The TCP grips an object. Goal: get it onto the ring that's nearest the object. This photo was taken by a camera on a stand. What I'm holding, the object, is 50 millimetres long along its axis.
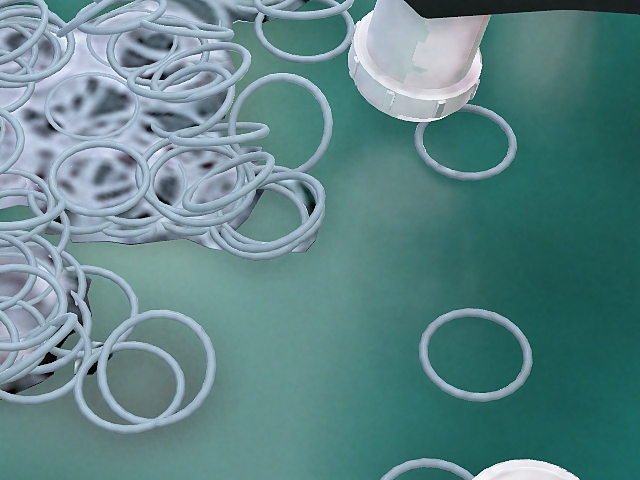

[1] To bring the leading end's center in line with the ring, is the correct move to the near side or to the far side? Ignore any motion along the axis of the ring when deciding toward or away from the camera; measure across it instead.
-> near side
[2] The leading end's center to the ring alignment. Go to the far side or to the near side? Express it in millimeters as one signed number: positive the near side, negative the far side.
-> 1.3
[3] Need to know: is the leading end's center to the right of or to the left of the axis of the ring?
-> left
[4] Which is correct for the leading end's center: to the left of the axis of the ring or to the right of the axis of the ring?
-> left
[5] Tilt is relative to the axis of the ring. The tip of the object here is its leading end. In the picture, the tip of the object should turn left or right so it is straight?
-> right
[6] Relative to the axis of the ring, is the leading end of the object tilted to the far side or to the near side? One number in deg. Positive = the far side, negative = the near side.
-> 1
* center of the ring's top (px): (466, 138)
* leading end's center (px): (407, 80)
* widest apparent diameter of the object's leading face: 116 px
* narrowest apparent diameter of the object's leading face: 81 px
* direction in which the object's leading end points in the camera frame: [-0.20, 0.61, 0.77]
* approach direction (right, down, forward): [-0.05, 0.64, 0.76]
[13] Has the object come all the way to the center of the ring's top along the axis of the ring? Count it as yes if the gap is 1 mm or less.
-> no
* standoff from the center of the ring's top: 15.1 mm
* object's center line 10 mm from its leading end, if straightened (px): (411, 48)
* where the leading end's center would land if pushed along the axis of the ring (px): (402, 125)
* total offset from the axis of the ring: 15.4 mm
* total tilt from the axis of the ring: 9°
